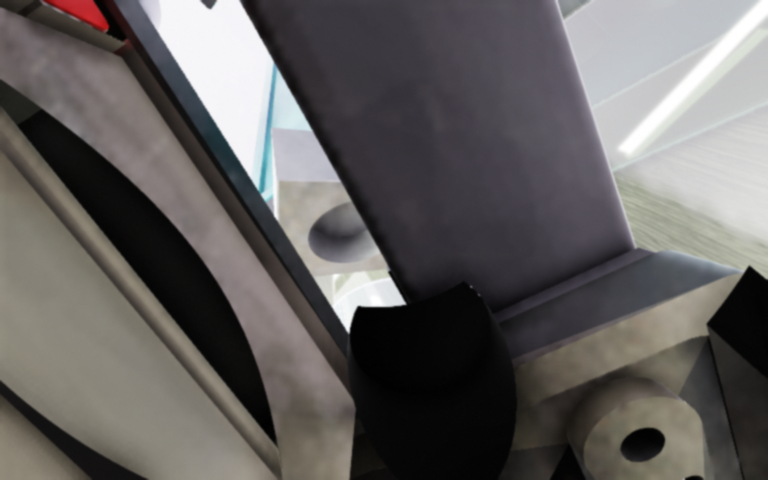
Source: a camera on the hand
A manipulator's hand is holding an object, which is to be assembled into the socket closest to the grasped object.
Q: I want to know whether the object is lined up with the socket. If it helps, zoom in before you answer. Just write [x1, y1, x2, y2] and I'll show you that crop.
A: [240, 120, 480, 360]
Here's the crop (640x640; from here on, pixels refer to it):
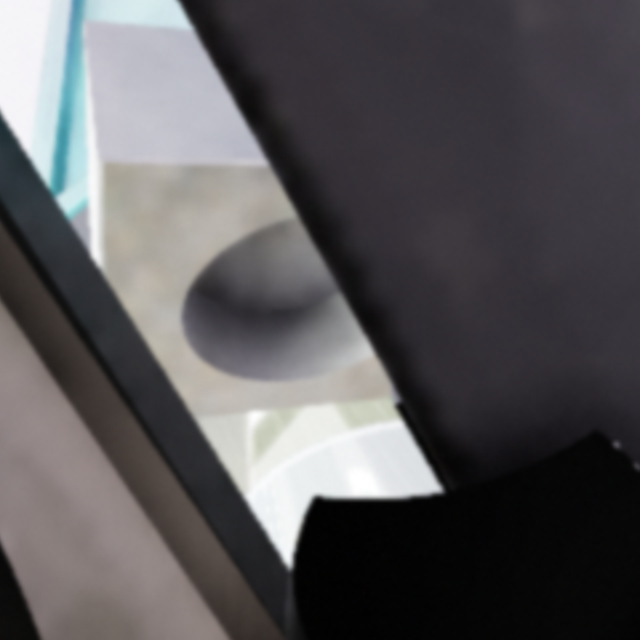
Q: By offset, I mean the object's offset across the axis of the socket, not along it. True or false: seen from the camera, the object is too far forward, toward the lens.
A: False
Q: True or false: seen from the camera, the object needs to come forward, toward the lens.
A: True
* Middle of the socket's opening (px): (311, 306)
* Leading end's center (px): (366, 491)
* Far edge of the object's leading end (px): (380, 538)
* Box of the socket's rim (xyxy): [182, 211, 431, 381]
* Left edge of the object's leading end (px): (242, 531)
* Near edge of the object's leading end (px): (347, 430)
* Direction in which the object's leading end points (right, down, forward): [-0.28, -0.75, 0.60]
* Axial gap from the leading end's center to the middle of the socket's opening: 30.0 mm
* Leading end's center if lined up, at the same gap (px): (360, 466)
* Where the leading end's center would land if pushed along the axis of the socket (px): (319, 336)
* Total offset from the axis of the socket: 8.7 mm
